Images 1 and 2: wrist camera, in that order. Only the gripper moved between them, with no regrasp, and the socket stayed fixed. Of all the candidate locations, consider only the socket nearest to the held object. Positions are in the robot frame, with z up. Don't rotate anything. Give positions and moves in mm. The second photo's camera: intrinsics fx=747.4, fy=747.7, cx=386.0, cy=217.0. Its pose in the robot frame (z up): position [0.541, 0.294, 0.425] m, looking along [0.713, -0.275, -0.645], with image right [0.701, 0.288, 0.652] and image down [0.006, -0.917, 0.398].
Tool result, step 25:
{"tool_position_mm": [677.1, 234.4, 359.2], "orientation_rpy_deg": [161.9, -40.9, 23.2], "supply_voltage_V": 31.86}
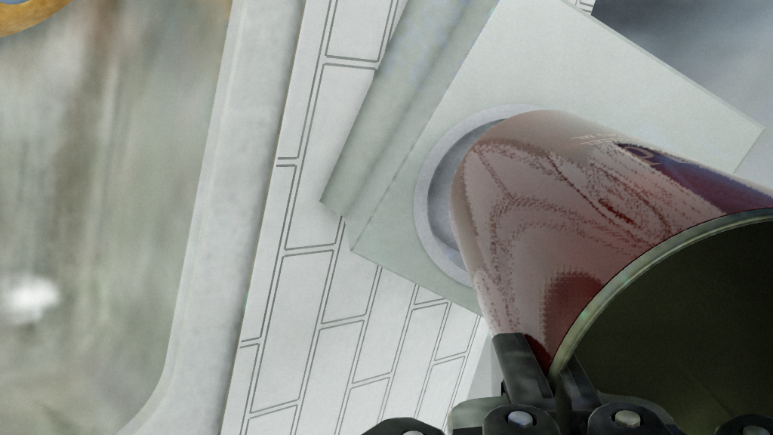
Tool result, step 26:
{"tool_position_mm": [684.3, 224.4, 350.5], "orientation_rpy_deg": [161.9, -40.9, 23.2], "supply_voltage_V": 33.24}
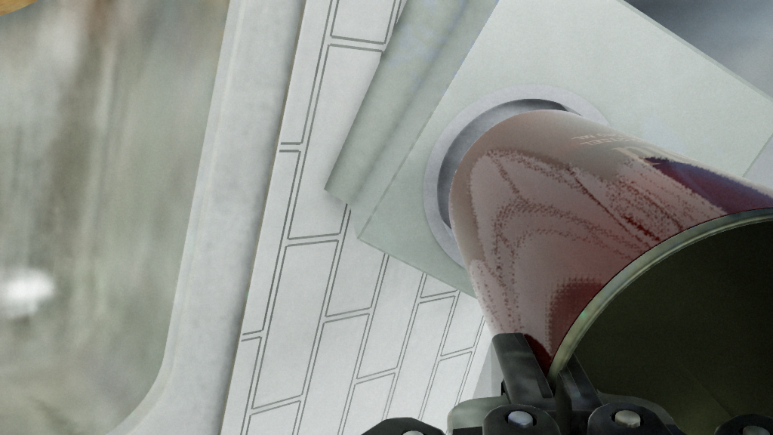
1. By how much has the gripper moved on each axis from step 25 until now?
[7.2, -10.0, -8.7]

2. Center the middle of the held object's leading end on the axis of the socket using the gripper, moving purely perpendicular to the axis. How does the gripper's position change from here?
[2.4, -2.0, 1.8]
